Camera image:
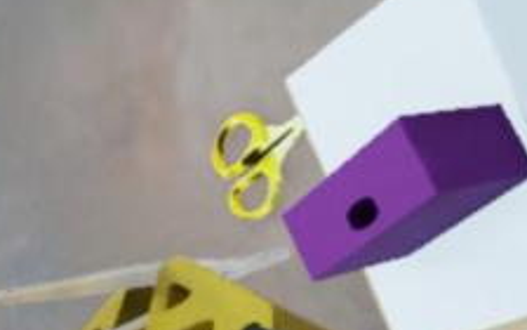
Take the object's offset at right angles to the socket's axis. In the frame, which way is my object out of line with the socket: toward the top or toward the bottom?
bottom
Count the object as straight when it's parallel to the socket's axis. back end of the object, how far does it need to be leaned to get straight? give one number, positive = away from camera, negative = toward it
+20°
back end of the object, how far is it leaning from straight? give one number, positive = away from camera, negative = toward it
-20°
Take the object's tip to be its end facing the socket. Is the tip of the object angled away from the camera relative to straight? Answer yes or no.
yes
